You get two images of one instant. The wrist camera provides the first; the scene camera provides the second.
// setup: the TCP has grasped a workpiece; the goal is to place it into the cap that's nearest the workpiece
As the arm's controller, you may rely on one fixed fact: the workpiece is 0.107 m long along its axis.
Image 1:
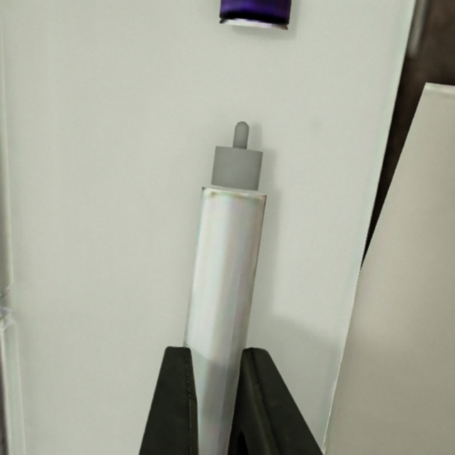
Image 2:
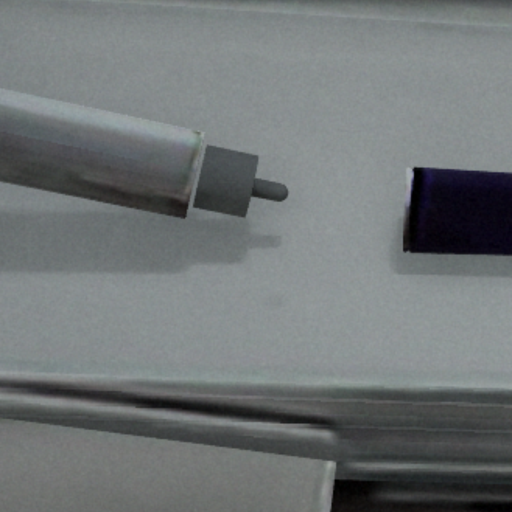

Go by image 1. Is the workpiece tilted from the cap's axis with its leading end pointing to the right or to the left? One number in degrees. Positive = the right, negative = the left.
1
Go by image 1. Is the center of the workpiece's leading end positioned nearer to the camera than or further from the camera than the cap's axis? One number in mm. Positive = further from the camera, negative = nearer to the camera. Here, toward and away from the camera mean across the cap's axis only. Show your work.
Image 1: leading end at (243, 121), cap at (253, 26)
Image 2: leading end at (288, 194), cap at (405, 209)
Let g be the gap along the axis, d the offset away from image 1's camera, and s the offset to the right in image 1
s ≈ -0.1 mm
In image 1 it looks 17.1 mm out along the axis: 1.0 g = 17.1
In image 2 it looks -1.4 mm across the axis (down is positive): 0.56 d + 0.83 s = -1.4
Solving: g = 17.1 mm, d = -2.4 mm
=> -2.4
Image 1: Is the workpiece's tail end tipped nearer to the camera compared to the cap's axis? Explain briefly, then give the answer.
Leading end at (243, 121)
50 mm back along its center line: (211, 369)
If it were straight, that would be at (220, 342)
The difference has a component of 34.2 px nearer to the camera
At about 2.72 px/mm, that's 34.2 / 2.72 = 12.6 mm
Its tail end leans asin(12.6 / 50) = 15° that way, so its leading end points further from the camera
=> yes
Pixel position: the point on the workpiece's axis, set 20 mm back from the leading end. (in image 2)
(148, 165)
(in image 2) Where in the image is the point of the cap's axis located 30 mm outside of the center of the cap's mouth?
(201, 200)
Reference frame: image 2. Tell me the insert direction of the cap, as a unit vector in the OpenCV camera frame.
[1.00, 0.05, 0.07]
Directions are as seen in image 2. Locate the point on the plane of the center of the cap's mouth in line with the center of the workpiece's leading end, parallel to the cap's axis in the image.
(405, 199)
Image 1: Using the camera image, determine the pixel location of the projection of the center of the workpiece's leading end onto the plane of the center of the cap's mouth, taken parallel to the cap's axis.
(252, 26)
